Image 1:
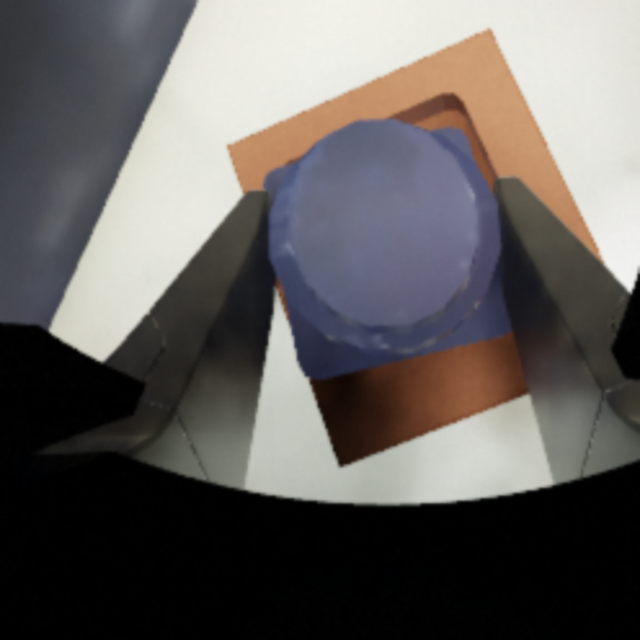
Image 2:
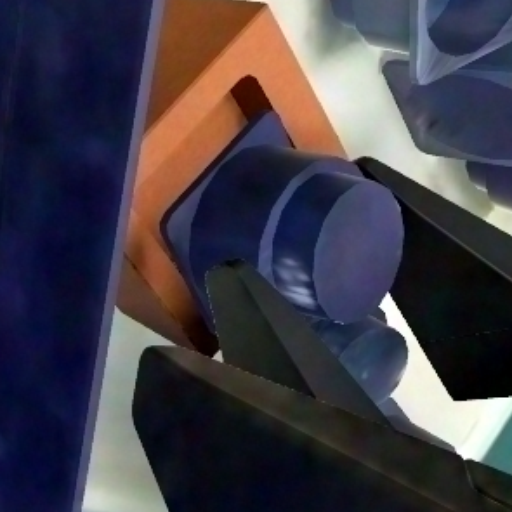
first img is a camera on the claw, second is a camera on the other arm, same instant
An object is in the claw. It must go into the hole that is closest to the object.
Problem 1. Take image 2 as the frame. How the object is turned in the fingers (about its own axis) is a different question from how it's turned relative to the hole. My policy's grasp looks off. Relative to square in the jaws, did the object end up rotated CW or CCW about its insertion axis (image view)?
CCW

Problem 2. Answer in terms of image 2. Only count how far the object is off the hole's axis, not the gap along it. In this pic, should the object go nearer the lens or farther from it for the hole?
Nearer

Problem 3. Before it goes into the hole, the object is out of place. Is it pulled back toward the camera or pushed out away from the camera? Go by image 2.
Pushed out

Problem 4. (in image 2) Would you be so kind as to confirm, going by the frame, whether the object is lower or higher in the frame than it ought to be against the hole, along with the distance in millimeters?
Lower, 7 mm

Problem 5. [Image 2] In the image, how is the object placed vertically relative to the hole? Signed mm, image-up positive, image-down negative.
-7 mm

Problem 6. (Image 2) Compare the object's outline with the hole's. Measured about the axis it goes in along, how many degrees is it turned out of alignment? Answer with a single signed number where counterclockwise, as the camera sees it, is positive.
-8 degrees

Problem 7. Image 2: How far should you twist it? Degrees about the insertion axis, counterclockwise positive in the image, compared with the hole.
+8

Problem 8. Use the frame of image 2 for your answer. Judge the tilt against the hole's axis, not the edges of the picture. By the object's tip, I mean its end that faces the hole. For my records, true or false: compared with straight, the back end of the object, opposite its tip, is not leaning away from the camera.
False

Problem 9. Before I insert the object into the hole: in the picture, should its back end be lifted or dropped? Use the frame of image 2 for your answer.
Dropped

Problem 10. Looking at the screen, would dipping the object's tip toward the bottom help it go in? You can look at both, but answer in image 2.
No
